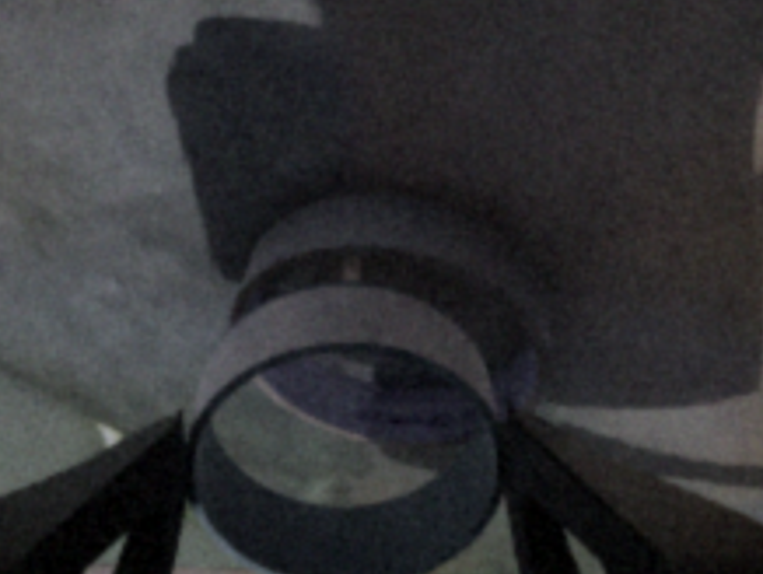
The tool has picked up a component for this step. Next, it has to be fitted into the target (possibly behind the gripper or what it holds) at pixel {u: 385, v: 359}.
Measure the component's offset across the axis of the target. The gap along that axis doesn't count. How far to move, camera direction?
5.2 mm away from the camera.

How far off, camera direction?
5.2 mm too close to the camera.

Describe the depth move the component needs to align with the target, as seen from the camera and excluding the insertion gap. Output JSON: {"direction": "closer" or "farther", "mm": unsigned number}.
{"direction": "farther", "mm": 5.2}

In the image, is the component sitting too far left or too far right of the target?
Left

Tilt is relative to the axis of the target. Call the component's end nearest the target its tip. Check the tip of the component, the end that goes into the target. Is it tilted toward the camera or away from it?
Away from it

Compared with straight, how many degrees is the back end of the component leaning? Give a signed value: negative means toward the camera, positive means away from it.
-18°

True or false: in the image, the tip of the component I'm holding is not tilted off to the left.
False

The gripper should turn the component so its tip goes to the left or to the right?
So the tip goes to the right.

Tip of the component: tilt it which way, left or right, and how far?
9° to the right
